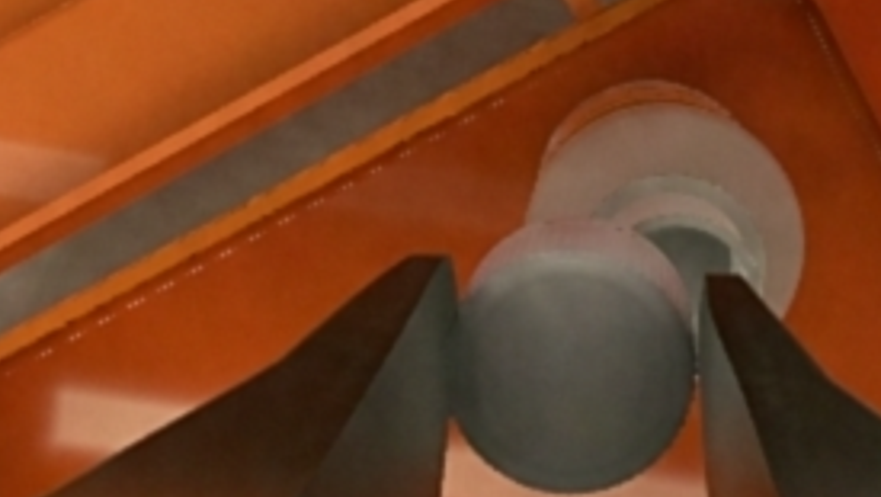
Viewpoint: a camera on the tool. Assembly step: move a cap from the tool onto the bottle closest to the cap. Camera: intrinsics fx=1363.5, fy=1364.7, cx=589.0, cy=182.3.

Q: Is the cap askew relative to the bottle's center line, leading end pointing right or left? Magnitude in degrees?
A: 1° right

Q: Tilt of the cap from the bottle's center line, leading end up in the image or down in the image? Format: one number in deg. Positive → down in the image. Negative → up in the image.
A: 0

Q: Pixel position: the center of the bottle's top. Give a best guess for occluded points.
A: [677, 297]

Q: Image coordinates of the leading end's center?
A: [576, 330]

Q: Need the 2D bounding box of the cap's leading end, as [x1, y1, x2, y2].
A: [460, 215, 692, 442]

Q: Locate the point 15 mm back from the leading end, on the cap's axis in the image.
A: [570, 363]

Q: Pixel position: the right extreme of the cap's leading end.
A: [692, 331]

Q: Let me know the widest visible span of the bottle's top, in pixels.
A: 172

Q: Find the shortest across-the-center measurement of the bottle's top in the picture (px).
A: 165

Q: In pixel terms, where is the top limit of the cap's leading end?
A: [575, 215]

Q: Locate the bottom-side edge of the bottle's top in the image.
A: [676, 381]

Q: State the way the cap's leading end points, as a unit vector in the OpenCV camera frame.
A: [0.03, -0.13, 0.99]

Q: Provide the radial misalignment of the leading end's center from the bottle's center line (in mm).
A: 13.4
